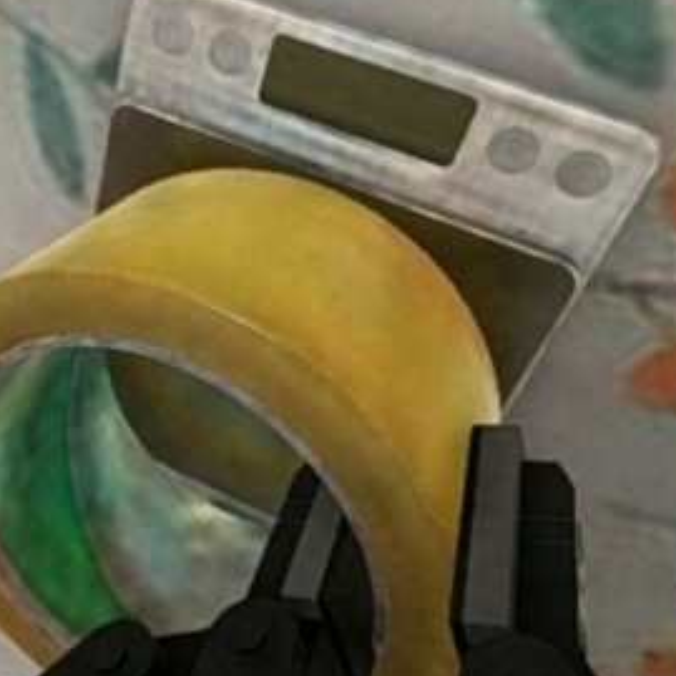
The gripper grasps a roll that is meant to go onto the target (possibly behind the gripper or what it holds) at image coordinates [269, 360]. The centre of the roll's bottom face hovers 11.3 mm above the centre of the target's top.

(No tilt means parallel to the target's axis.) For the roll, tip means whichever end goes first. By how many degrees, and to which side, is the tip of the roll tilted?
3.9° to the right

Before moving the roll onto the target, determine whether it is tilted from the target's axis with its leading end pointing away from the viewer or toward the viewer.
Away

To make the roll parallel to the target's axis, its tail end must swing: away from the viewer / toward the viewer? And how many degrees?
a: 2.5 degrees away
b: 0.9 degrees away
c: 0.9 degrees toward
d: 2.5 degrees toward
a
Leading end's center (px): (254, 390)
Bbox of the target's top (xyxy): [60, 91, 595, 580]
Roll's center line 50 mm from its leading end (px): (149, 542)
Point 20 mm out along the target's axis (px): (241, 411)
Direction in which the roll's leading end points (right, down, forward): [0.42, -0.40, 0.81]
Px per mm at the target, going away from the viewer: 3.3
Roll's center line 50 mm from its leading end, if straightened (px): (162, 560)
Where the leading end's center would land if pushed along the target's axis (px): (269, 362)
